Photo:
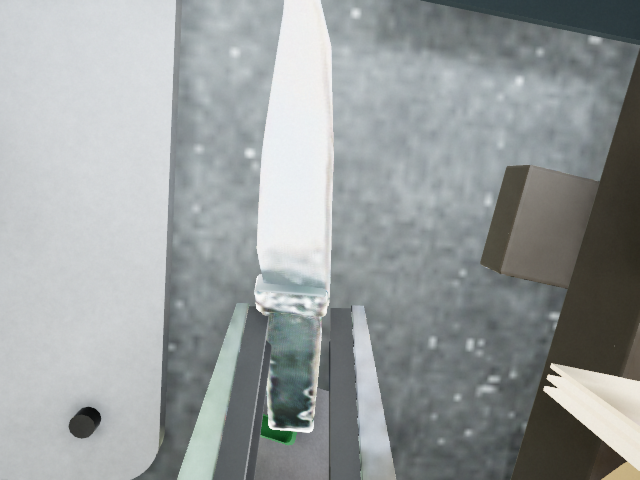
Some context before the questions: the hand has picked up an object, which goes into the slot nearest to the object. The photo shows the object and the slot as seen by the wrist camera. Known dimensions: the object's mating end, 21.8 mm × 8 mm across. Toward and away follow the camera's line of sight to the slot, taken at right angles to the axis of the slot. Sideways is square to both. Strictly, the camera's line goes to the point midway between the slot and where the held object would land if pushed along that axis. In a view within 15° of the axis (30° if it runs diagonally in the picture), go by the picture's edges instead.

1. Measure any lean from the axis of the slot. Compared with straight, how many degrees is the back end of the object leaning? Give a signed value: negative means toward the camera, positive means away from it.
-6.3°
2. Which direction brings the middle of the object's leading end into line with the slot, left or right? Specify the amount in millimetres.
left, 9 mm
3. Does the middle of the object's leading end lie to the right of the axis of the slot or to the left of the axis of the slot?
right
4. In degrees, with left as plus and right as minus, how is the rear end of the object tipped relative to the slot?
+13.0°
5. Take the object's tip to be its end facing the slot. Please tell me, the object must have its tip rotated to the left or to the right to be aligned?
To the left.
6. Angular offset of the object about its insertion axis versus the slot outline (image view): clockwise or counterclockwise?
counterclockwise
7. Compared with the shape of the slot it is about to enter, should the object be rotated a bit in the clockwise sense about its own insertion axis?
Yes
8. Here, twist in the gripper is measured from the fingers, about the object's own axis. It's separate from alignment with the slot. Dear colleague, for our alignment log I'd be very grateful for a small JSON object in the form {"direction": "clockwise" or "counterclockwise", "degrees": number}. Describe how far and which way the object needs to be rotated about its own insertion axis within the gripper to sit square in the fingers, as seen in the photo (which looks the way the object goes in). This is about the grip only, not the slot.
{"direction": "counterclockwise", "degrees": 2.7}
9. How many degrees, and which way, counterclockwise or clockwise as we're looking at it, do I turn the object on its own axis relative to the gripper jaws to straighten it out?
2.7 degrees counterclockwise
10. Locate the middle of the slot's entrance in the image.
(269, 427)
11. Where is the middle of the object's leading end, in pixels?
(291, 424)
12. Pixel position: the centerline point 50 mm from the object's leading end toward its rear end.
(291, 368)
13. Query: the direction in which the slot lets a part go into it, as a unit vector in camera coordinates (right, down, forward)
[-0.29, 0.70, 0.65]
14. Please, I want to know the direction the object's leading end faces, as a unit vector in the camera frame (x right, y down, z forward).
[-0.04, 0.73, 0.68]
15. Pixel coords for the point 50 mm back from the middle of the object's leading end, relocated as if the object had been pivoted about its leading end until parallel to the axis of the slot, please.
(321, 370)
